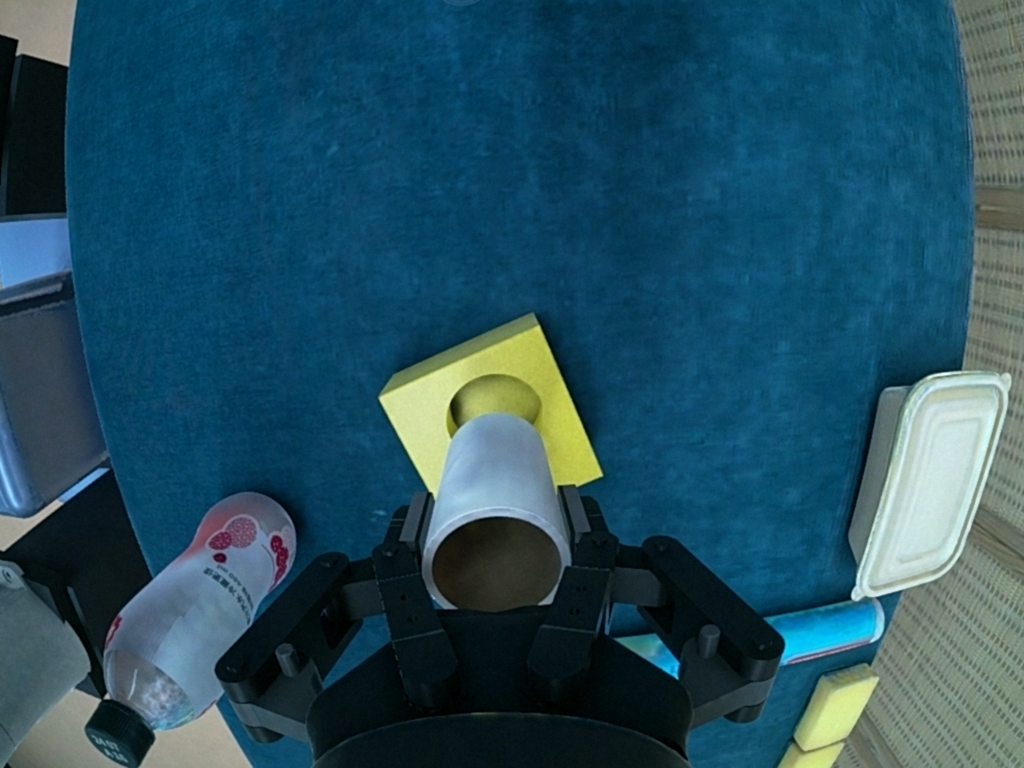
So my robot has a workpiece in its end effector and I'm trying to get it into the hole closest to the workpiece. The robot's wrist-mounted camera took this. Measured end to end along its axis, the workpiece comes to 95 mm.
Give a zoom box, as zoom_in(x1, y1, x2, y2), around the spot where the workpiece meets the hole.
zoom_in(300, 360, 620, 680)
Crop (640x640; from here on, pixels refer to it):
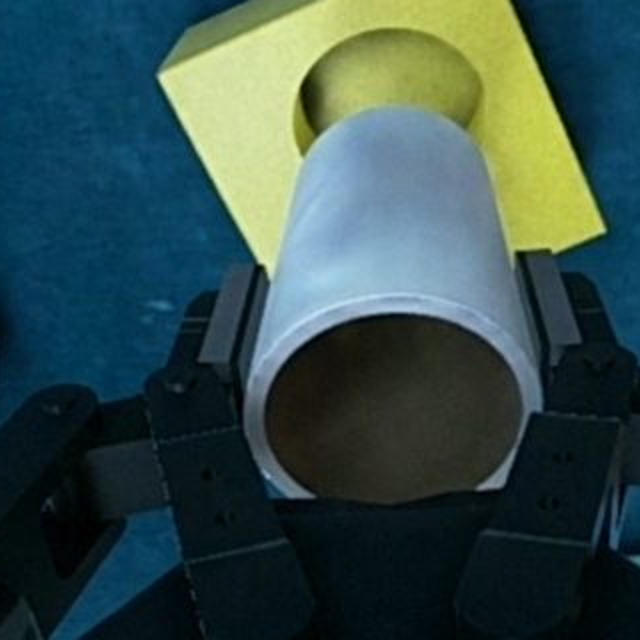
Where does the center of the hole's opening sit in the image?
[390, 119]
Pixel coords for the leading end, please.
[392, 195]
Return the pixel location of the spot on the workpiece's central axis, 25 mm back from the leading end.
[392, 238]
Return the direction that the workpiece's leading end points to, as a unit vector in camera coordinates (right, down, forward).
[-0.03, -0.24, 0.97]
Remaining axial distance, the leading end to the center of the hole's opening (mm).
29.9 mm
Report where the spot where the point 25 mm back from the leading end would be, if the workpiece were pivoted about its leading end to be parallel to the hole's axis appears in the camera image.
[392, 243]
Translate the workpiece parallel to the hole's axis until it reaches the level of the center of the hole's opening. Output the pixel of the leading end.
[392, 149]
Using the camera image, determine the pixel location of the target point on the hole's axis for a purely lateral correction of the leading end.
[390, 162]
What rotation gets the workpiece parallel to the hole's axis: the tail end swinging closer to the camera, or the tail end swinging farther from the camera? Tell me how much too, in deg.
2 degrees farther
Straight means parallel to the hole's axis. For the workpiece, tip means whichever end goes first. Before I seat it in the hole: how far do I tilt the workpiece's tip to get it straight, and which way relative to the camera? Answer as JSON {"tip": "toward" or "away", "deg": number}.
{"tip": "toward", "deg": 2}
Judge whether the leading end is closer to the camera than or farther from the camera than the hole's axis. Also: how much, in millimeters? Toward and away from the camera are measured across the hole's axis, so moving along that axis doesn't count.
8.6 mm farther
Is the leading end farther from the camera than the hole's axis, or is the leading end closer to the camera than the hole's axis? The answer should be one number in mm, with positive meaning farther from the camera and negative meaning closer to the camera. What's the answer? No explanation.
8.6
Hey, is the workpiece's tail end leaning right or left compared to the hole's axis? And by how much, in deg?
0 degrees
